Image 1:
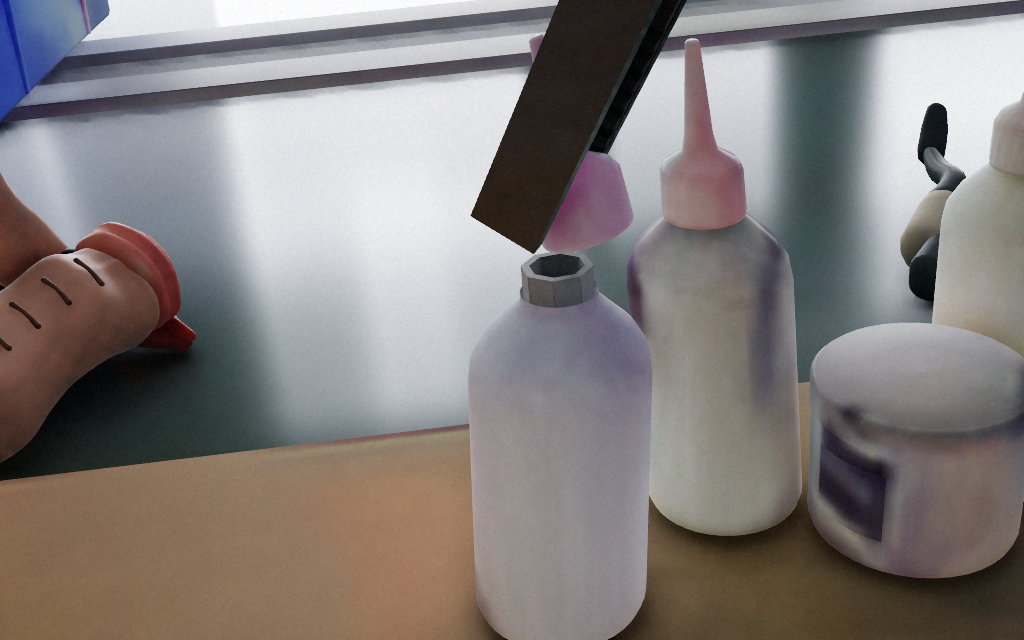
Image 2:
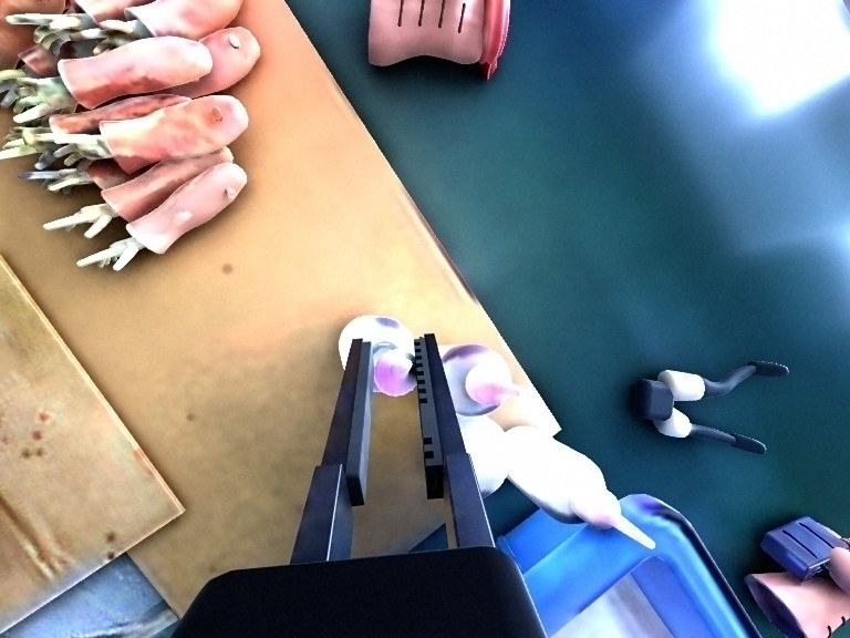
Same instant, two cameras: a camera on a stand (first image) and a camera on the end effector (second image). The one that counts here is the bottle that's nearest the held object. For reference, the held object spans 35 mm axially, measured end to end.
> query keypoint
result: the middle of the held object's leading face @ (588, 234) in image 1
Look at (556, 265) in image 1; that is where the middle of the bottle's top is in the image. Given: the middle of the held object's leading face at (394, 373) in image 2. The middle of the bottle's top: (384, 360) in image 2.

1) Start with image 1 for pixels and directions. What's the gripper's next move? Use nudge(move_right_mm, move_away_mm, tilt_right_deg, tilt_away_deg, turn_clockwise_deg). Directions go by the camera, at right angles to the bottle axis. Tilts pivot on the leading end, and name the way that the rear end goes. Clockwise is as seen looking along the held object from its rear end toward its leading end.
nudge(-5.9, -1.0, 11, -8, 0)

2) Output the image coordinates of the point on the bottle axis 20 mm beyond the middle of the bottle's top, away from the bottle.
(548, 156)

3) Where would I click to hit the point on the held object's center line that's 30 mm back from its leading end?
(542, 65)

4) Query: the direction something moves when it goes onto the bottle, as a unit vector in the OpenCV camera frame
[0.08, 0.88, 0.47]

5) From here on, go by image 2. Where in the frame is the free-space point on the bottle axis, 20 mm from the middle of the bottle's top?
(387, 367)

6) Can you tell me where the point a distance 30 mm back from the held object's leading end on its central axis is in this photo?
(403, 365)

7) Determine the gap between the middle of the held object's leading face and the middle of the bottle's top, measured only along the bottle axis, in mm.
4.9 mm

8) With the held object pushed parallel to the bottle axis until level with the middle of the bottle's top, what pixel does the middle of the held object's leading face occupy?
(394, 371)

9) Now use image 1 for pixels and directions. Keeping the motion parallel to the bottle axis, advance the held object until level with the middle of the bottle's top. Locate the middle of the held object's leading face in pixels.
(590, 260)

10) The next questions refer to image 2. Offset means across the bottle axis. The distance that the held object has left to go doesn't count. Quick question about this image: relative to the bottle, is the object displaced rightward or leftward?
It's displaced rightward.
